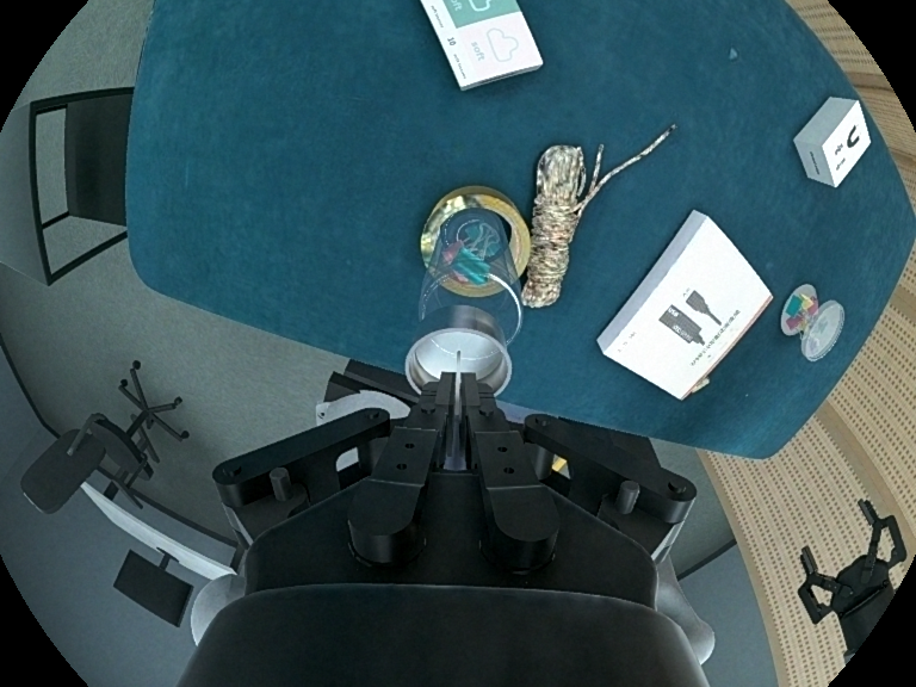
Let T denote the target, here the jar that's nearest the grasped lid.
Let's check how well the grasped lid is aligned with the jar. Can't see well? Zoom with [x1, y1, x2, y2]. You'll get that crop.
[360, 200, 610, 450]
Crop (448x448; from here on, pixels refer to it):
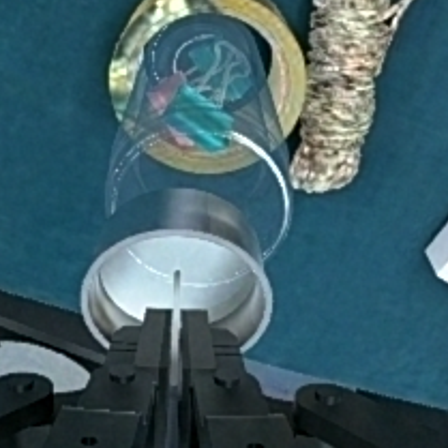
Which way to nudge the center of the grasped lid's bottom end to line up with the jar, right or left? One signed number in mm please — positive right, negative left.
6
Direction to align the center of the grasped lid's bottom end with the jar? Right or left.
right
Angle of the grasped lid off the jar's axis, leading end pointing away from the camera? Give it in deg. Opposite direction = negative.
-5
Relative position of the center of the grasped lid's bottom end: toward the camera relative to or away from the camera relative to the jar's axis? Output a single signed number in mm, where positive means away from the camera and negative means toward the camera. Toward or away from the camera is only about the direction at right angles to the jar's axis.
0
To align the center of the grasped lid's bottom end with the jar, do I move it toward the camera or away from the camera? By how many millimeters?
0 mm
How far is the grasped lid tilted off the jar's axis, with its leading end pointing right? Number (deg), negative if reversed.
-1
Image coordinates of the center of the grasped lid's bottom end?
(178, 257)
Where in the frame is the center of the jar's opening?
(198, 212)
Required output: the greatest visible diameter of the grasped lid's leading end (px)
164
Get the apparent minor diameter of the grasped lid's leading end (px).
128
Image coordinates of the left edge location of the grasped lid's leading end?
(96, 254)
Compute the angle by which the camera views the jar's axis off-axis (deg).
29
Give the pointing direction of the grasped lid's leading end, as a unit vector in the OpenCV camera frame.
[0.02, -0.62, 0.78]
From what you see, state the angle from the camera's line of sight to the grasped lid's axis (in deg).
39
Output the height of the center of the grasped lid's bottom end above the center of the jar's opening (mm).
26
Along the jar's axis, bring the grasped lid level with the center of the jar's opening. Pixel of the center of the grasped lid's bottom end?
(181, 213)
